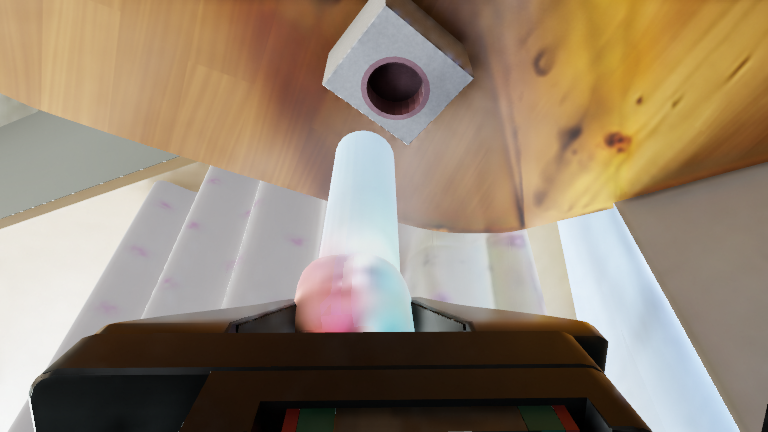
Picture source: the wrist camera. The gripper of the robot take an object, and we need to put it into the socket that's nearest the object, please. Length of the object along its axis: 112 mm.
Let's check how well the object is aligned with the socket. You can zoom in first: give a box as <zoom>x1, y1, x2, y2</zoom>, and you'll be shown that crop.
<zoom>210, 10, 560, 360</zoom>
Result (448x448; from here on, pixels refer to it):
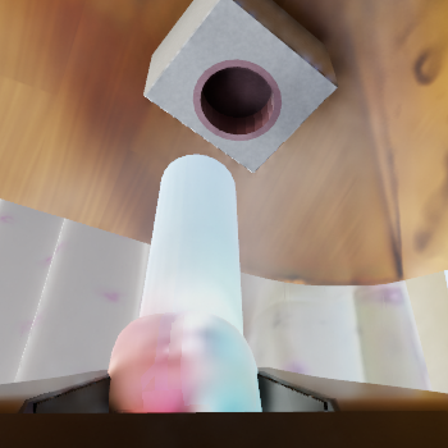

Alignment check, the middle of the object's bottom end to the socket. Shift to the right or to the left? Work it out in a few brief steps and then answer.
Leading end at [198, 187], socket at [237, 102]
Gap along the axis ≈ 30.2 mm
Pushed straight in, it lands at [201, 140]
Its miss has a component of 35.6 px to the left
Scale that way ≈ 2.84 px/mm
Offset = 35.6 / 2.84 = 12.5 mm
Final answer: right

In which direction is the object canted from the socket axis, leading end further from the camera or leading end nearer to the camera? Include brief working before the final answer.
Leading end at [198, 187]
50 mm back along its center line: [192, 274]
If it were straight, that would be at [192, 290]
The difference has a component of 15.8 px nearer to the camera
At about 2.86 px/mm, that's 15.8 / 2.86 = 5.5 mm
Its rear end leans asin(5.5 / 50) = 6° that way, so its leading end points further from the camera
Final answer: further

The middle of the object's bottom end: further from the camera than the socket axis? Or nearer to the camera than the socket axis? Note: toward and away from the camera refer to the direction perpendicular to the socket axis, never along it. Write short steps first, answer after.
Leading end at [198, 187], socket at [237, 102]
Gap along the axis ≈ 30.2 mm
Pushed straight in, it lands at [201, 140]
Its miss has a component of 39.4 px further from the camera
Scale that way ≈ 2.58 px/mm
Offset = 39.4 / 2.58 = 15.3 mm
Final answer: further
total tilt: 6°
